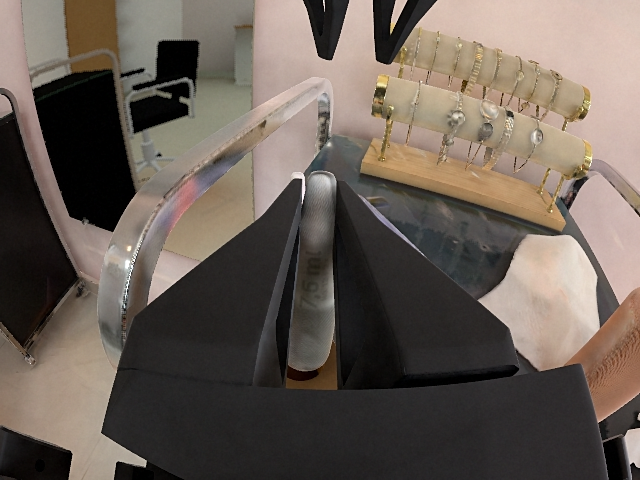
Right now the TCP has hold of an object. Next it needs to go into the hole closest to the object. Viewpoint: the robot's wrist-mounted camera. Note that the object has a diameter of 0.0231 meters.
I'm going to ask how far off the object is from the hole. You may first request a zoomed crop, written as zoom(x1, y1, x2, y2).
zoom(150, 210, 360, 420)
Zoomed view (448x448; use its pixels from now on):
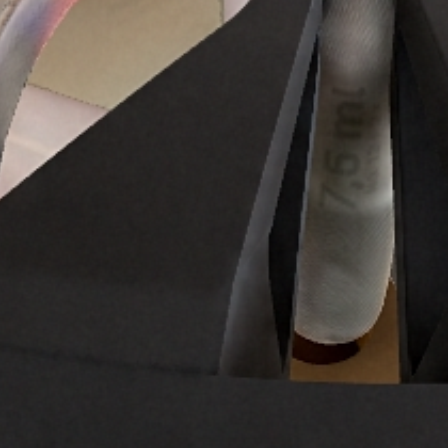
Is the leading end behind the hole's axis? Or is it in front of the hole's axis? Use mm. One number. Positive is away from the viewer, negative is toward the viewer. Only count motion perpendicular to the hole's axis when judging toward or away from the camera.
-1
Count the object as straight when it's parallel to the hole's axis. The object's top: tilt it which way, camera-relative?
Toward the camera.
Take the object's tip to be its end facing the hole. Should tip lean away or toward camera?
away
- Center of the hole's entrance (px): (320, 317)
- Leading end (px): (330, 309)
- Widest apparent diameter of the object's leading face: 95 px
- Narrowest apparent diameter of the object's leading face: 73 px
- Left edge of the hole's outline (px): (267, 311)
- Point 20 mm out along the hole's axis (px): (324, 270)
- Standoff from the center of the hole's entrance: 5 mm
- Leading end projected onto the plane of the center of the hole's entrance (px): (329, 320)
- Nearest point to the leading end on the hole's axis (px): (321, 306)
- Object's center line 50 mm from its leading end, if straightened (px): (345, 158)
